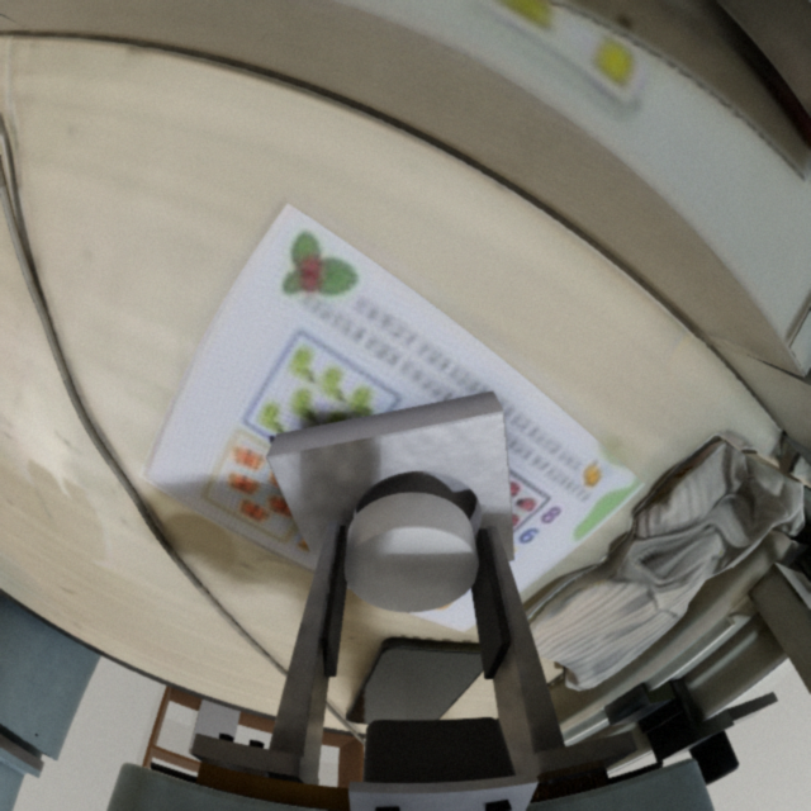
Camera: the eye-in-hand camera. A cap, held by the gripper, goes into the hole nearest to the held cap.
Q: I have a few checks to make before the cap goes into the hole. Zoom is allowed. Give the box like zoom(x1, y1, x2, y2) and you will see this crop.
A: zoom(280, 440, 530, 690)
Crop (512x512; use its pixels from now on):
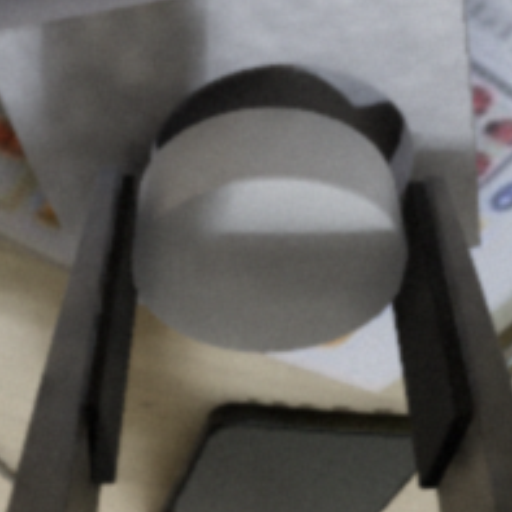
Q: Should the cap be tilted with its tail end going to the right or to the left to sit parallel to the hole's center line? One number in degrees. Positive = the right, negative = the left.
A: 0.8
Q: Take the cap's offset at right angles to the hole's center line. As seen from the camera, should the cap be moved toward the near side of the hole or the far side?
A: near
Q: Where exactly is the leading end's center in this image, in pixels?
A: (267, 206)
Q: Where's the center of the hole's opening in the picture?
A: (283, 170)
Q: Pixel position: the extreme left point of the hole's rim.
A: (151, 178)
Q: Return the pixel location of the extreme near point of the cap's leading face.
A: (258, 107)
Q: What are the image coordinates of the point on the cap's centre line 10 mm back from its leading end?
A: (269, 241)
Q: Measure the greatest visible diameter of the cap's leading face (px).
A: 255 px
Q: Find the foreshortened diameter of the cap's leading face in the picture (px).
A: 177 px
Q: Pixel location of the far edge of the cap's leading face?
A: (274, 285)
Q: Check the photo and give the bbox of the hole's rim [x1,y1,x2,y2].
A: [150, 63, 412, 255]
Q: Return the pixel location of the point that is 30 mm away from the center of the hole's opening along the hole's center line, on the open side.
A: (293, 280)
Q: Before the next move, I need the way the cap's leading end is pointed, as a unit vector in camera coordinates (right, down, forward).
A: [-0.02, -0.44, 0.90]
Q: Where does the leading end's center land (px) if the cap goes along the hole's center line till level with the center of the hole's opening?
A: (266, 188)
